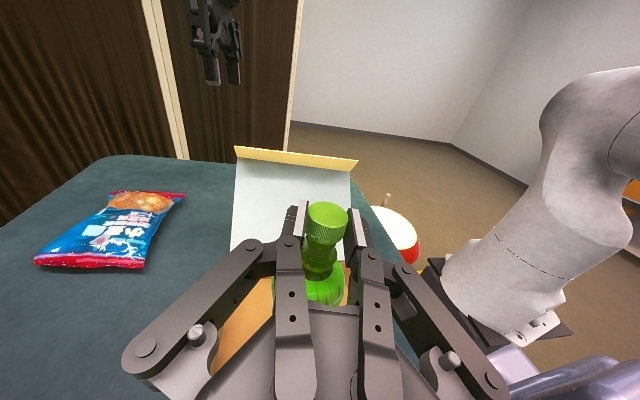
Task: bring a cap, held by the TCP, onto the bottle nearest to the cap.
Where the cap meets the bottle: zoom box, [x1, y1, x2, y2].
[280, 180, 380, 280]
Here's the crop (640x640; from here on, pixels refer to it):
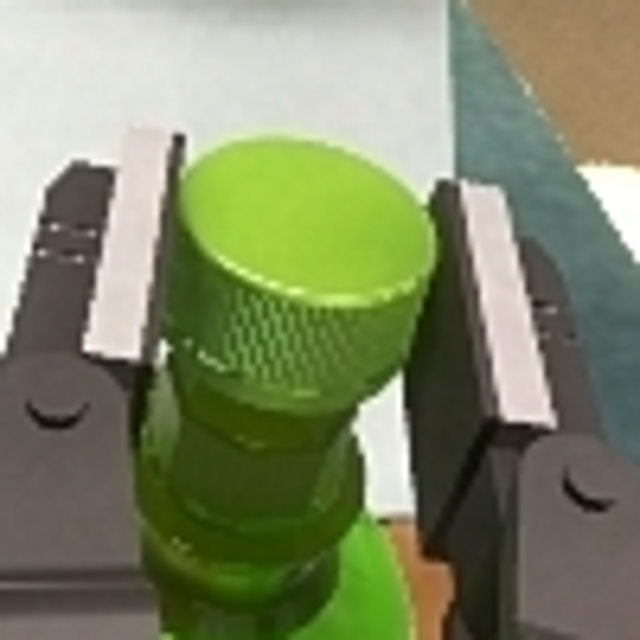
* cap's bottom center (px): (280, 316)
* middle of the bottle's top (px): (263, 380)
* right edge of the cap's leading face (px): (406, 353)
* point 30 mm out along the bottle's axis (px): (319, 193)
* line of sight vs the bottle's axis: 45°
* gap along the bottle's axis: 12.6 mm
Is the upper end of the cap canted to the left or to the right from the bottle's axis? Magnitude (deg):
1° left
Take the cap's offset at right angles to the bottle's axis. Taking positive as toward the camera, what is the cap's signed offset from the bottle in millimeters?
+1.7 mm
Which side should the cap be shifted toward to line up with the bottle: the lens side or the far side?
the far side
